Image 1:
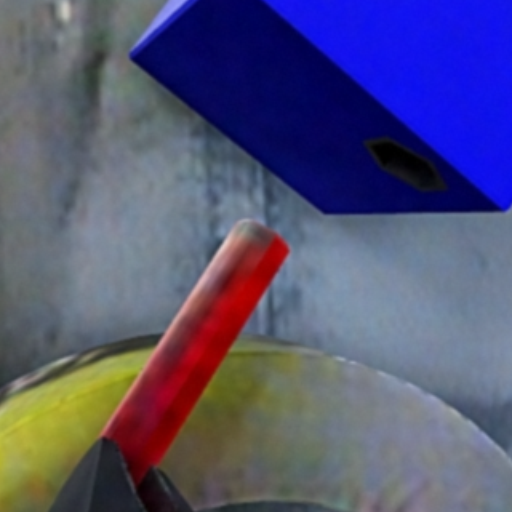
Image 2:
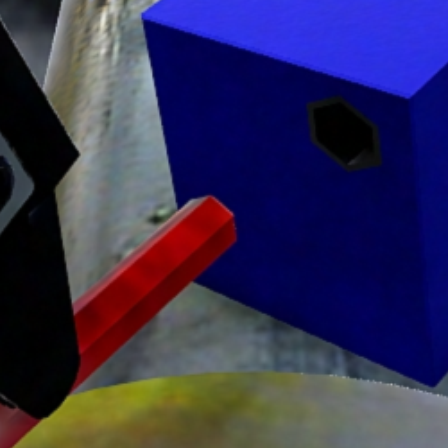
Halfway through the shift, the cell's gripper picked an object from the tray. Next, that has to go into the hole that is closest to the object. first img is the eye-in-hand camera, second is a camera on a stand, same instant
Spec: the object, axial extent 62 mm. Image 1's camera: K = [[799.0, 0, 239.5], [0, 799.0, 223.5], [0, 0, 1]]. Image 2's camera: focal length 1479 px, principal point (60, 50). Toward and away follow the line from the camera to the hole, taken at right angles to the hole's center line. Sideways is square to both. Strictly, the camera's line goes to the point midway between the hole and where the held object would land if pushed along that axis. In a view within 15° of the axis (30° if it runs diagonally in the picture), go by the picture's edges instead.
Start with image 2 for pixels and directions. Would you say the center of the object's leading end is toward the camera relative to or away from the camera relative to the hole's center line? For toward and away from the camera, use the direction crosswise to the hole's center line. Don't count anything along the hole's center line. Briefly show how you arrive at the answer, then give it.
Image 2: leading end at (216, 217), hole at (343, 134)
Image 1: leading end at (265, 232), hole at (405, 165)
Let g be the gap along the axis, d the offset away from image 2's camera, and s the offset downward in image 2
s ≈ -2.7 mm
In image 2 it looks 17.1 mm out along the axis: 0.77 g + 0.64 d + 0.01 s = 17.1
In image 1 it looks -9.1 mm across the axis (right is positive): -0.91 d + 0.42 s = -9.1
Solving: g = 15.0 mm, d = 8.8 mm
Answer: Away
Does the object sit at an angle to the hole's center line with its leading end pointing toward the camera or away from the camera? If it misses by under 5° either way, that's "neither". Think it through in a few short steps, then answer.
Leading end at (216, 217)
20 mm back along its center line: (104, 317)
If it were straight, that would be at (102, 319)
The difference has a component of 2.5 px toward the camera
At about 4.47 px/mm, that's 2.5 / 4.47 = 0.6 mm
Its rear end leans asin(0.6 / 20) = 2° that way, so its leading end points away from the camera
Answer: neither
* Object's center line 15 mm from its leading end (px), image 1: (194, 345)
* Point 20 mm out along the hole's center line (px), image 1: (311, 312)
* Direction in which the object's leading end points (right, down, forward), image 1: [0.53, -0.82, 0.21]
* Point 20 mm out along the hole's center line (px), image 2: (239, 230)
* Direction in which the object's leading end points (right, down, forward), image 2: [0.66, -0.48, 0.58]
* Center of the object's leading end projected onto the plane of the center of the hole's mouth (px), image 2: (292, 148)
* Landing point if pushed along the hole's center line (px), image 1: (335, 127)
